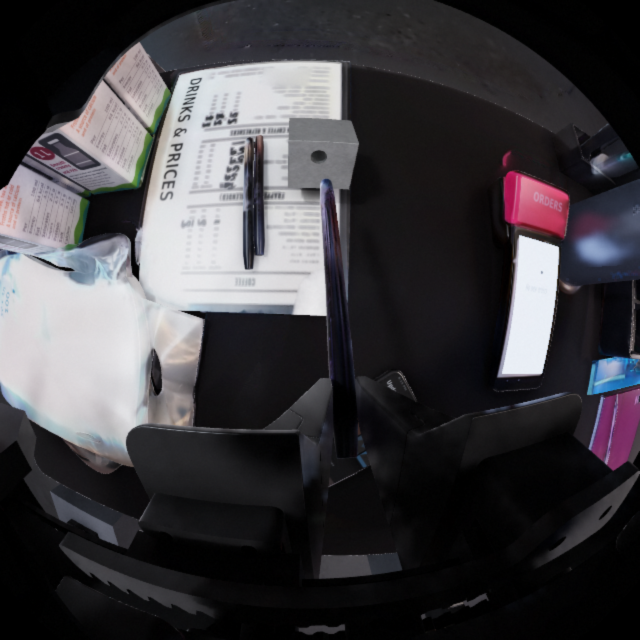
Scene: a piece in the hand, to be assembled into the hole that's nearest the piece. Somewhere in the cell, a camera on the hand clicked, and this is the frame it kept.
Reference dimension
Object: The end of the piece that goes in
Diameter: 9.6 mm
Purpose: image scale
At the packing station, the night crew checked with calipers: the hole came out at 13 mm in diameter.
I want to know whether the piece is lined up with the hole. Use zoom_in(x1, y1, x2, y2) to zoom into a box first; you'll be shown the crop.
zoom_in(270, 140, 380, 250)
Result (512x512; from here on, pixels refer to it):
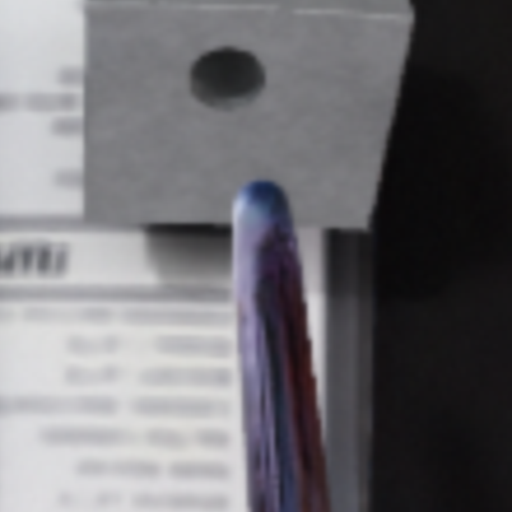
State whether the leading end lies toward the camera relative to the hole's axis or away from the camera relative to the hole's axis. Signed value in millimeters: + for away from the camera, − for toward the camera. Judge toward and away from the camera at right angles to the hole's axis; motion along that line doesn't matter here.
-1
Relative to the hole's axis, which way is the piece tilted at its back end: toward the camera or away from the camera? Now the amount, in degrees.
toward, 6 degrees
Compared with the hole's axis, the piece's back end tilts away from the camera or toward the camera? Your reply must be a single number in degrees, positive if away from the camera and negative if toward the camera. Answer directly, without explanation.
-6
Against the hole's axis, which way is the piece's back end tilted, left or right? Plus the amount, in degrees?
left, 1 degree
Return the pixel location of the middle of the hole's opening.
(226, 79)
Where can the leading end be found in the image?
(260, 199)
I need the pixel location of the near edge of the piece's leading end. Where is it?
(258, 177)
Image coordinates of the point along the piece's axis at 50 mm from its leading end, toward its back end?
(281, 422)
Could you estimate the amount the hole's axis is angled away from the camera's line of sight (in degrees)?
33 degrees
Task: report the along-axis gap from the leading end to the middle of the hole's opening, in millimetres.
35 mm
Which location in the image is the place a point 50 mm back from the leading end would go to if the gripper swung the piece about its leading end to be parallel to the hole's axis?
(292, 449)
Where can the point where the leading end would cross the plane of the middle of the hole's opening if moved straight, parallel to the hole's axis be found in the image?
(244, 74)
